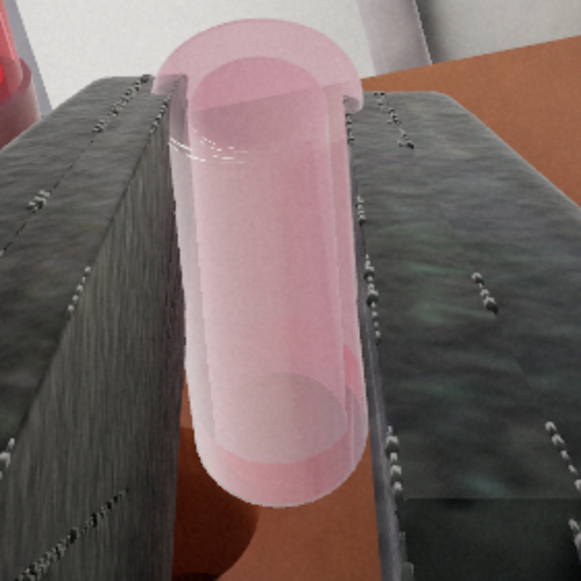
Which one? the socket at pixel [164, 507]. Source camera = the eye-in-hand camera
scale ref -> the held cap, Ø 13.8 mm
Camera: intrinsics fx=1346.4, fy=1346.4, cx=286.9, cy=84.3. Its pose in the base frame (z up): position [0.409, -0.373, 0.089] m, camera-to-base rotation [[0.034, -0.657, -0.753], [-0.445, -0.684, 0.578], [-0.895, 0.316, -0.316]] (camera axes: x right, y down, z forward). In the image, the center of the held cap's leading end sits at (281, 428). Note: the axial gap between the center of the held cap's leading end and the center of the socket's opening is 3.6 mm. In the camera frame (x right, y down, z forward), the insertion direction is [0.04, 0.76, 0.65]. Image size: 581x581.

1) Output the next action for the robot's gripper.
Swing the held cap's back end 3.8 deg farther from the camera, pivoting on its leading end. Shift the held cap 10.0 mm left and 3.2 mm closer to the camera. Then guide it straight in.

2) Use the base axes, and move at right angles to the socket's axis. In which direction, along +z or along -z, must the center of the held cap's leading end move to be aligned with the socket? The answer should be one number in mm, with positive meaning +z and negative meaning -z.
+10.5

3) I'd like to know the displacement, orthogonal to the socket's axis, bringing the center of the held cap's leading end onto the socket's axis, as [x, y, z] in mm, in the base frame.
[0.0, 0.1, 10.5]

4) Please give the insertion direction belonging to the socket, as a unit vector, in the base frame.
[-0.99, -0.16, 0.00]

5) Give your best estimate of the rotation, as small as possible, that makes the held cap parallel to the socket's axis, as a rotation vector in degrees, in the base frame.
[0, 2, 3]

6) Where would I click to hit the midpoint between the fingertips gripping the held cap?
(259, 85)

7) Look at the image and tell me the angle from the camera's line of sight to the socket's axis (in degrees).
32.7

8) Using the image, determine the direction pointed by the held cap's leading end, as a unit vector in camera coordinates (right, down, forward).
[0.04, 0.71, 0.70]

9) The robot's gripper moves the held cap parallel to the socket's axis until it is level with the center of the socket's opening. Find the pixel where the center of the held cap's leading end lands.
(283, 455)
